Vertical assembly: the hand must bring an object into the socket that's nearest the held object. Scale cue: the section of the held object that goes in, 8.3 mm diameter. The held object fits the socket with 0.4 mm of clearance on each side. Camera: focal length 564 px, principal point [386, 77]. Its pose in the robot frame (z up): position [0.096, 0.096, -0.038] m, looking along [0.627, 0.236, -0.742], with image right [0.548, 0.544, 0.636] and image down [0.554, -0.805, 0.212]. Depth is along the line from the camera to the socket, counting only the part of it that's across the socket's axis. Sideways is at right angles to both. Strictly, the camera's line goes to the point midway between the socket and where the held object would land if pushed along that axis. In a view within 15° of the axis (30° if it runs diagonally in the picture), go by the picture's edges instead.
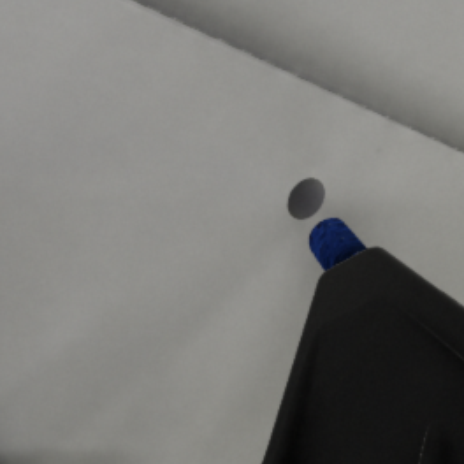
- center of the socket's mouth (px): [307, 198]
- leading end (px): [328, 237]
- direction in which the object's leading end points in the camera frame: [-0.40, -0.14, 0.91]
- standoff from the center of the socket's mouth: 12 mm
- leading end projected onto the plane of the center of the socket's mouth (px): [297, 213]

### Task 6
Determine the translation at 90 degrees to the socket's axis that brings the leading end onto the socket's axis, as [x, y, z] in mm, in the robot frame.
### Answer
[0.0, 3.6, 0.0]

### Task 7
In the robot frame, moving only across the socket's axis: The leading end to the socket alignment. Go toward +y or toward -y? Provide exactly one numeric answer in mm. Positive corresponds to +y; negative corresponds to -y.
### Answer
4

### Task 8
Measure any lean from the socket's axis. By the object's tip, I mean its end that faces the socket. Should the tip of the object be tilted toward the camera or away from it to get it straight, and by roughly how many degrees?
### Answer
Toward the camera, 16°

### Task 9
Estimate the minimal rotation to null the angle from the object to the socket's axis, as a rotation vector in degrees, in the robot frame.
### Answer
[-6, 16, 0]
